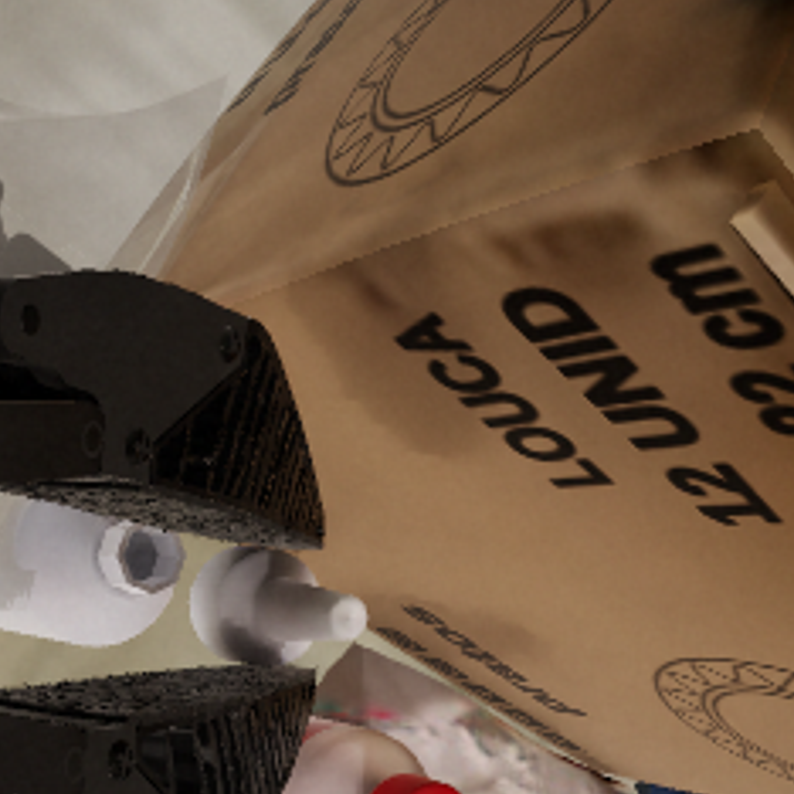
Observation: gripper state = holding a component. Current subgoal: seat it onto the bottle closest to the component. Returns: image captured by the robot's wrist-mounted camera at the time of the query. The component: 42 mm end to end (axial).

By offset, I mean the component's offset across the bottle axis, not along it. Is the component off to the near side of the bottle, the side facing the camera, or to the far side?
far
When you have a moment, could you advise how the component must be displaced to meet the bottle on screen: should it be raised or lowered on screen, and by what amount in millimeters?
Raised, 8.2 mm
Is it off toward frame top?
No
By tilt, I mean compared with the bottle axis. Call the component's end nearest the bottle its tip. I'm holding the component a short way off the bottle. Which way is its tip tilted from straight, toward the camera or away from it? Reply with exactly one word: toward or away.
away
